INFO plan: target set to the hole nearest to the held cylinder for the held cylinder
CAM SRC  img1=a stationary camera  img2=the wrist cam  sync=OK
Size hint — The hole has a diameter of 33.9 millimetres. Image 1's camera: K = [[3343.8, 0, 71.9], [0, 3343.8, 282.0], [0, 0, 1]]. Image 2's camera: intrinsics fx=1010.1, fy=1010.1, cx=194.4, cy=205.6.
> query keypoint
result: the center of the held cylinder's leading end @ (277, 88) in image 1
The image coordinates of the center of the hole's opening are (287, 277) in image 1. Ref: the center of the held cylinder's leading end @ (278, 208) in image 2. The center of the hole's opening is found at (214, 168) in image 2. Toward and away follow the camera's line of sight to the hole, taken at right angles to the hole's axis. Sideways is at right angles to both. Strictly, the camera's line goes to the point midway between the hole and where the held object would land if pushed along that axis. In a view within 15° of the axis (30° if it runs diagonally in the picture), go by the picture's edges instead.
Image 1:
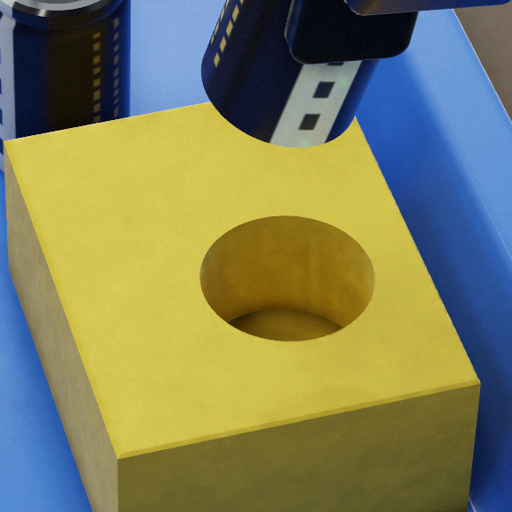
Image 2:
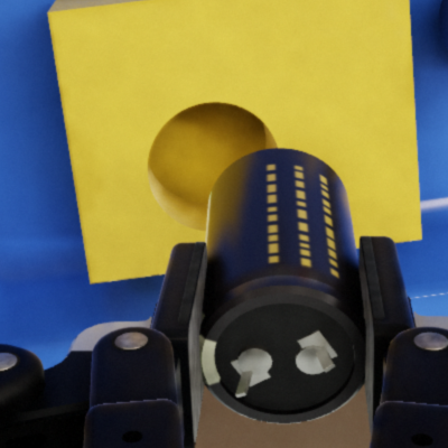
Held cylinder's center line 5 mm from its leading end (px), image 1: (285, 71)
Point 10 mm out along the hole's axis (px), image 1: (288, 241)
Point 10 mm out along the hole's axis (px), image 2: (217, 178)
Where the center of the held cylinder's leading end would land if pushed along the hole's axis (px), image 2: (254, 163)
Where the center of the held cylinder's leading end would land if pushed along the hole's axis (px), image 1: (271, 240)
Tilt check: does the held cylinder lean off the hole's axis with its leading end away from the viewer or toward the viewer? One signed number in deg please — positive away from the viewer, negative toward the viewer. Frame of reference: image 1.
+4
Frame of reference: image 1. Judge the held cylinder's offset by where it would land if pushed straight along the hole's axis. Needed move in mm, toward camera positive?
10 mm
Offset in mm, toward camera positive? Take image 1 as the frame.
-10 mm
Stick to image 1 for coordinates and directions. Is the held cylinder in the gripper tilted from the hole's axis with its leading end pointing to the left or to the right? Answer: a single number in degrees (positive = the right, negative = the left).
-15
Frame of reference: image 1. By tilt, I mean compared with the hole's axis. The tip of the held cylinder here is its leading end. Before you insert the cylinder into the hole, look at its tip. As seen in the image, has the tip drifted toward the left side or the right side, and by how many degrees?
The left side, 15 degrees
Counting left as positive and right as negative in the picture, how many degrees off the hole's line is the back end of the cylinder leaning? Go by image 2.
12°
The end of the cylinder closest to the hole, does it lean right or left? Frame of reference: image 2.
It leans right.
